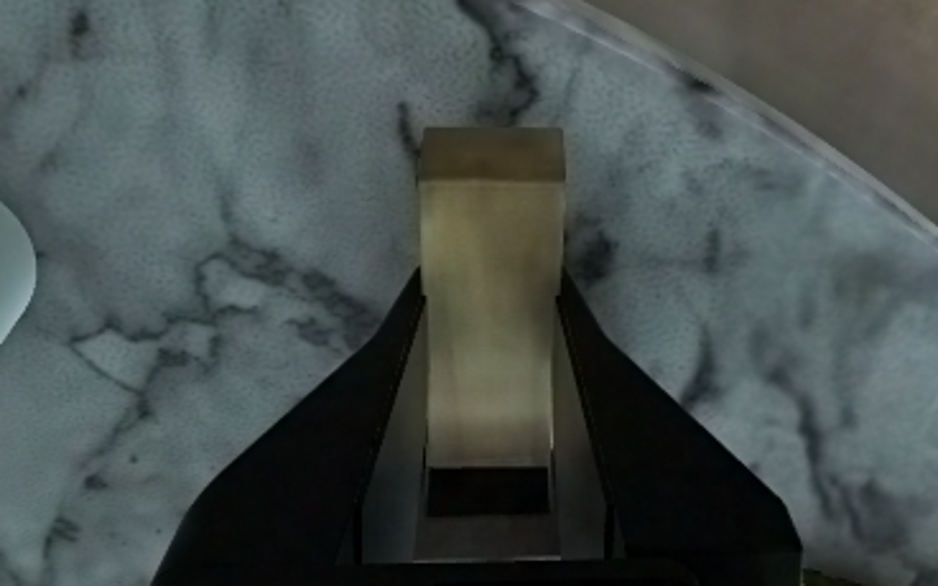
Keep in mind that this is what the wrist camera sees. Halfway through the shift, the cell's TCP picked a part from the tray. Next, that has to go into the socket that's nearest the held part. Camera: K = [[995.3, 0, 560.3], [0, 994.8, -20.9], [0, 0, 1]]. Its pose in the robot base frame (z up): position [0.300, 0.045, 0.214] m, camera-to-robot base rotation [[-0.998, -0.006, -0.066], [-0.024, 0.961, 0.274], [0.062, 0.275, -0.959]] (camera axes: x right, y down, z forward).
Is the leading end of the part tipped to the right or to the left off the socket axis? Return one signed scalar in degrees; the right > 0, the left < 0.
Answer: -0.6

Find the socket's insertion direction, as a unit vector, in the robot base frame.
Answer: [-0.01, 0.92, -0.40]

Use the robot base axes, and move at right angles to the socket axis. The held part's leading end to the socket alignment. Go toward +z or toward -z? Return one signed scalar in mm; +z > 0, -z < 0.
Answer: 5.4

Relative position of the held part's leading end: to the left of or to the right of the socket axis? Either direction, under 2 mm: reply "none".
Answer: none

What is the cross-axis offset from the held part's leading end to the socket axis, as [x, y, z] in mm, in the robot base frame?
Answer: [0.5, 2.3, 5.4]

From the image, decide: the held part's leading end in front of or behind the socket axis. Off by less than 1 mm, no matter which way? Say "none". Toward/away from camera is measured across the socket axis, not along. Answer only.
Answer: Behind

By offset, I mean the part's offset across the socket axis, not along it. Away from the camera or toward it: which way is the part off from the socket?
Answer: away

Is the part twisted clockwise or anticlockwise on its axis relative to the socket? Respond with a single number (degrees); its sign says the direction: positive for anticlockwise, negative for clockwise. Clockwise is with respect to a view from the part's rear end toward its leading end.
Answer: -1.4

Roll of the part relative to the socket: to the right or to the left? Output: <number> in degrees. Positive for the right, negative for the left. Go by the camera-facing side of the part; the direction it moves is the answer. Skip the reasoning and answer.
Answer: -1.4

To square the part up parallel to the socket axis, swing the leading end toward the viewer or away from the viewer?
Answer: Away

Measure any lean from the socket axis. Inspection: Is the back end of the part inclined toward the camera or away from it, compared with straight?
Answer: The back end is inclined 9.5° away from the camera.
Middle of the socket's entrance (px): [488, 475]
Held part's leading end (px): [491, 437]
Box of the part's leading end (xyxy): [428, 407, 551, 469]
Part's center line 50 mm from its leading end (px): [492, 261]
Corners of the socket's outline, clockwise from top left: [426, 440], [549, 436], [552, 513], [422, 517]
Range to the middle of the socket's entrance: 22.8 cm
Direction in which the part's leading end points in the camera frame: [-0.04, 0.87, 0.50]
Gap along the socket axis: 4.2 mm
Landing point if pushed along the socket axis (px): [491, 447]
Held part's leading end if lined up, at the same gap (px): [488, 466]
